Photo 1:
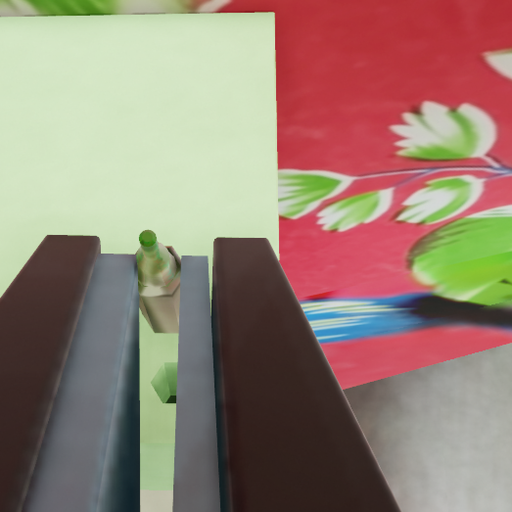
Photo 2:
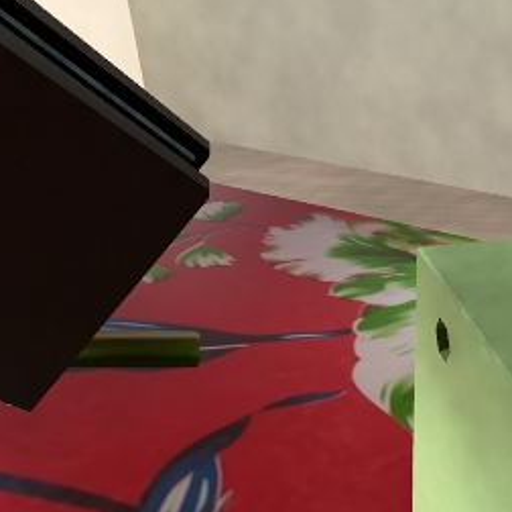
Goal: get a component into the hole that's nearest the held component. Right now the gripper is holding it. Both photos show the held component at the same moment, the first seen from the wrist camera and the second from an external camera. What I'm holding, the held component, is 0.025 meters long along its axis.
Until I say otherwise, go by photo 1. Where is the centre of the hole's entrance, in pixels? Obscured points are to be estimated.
(176, 382)

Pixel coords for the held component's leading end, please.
(168, 314)

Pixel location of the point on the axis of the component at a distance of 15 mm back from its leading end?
(157, 274)

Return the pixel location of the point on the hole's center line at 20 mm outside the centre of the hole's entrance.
(166, 327)

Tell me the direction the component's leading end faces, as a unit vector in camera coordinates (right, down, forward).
[0.04, 0.17, 0.98]

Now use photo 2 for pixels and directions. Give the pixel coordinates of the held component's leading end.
(199, 349)

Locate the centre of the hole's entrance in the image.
(442, 340)

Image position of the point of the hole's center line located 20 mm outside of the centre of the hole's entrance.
(291, 360)

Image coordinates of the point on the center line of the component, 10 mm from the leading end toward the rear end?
(104, 348)

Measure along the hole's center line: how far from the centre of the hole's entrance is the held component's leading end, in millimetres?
30.4 mm

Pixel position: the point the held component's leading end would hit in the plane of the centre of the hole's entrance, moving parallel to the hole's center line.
(441, 320)

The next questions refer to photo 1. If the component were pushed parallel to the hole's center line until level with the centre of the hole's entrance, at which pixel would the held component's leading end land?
(182, 403)

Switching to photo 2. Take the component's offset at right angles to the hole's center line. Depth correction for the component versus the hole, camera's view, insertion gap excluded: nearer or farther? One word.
farther

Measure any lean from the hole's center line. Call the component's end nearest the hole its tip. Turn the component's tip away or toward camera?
toward

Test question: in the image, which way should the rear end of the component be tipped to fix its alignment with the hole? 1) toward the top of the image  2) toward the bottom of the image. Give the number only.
2

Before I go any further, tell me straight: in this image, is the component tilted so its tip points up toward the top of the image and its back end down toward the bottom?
No
